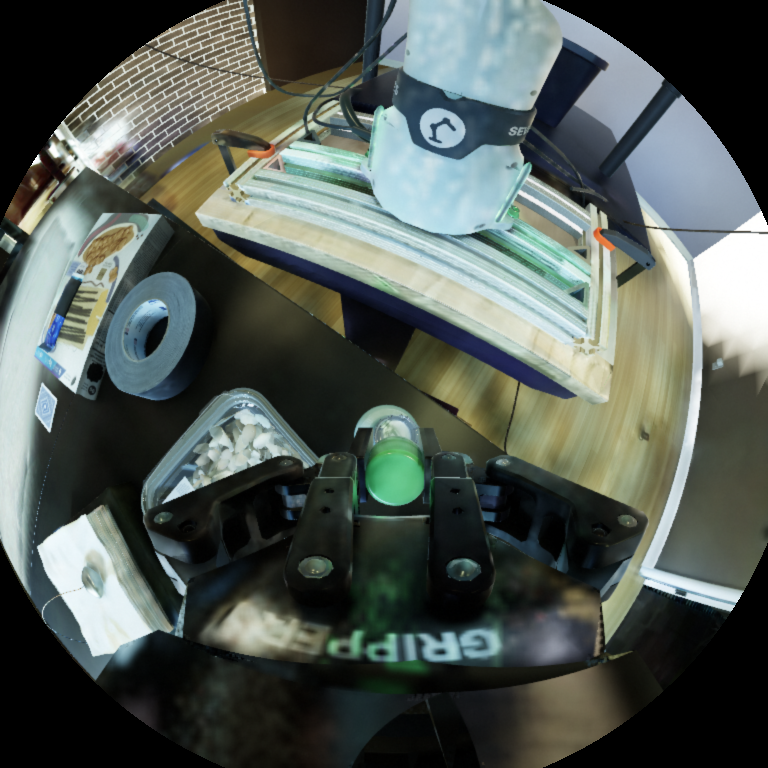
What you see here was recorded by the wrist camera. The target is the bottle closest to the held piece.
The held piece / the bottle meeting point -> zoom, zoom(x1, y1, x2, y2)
zoom(290, 380, 460, 550)
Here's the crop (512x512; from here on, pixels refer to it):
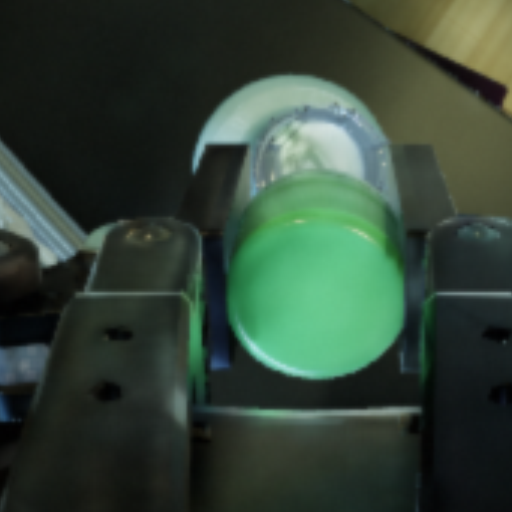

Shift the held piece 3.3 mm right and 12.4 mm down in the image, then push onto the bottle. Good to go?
No. That move goes the wrong way. Tilt the held piece's tail end 7° right and 16° up in the image, pivoting on its leading end. Move the held piece 3.3 mm right and 12.4 mm up in the image. Then guide it straight on.
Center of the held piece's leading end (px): (318, 247)
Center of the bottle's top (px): (333, 167)
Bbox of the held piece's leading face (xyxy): [234, 166, 402, 323]
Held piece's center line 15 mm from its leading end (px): (317, 285)
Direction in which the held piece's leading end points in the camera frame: [0.05, -0.08, 1.00]
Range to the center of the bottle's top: 14.0 cm
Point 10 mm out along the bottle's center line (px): (342, 166)

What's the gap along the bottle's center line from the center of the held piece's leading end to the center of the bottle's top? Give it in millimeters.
Unclear from nearly end-on: roughly 0 to 15 mm. A side view would help.
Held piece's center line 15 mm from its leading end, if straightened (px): (332, 255)
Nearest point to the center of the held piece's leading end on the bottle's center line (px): (339, 166)
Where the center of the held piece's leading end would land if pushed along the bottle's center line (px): (312, 244)
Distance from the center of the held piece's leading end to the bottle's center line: 12.9 mm
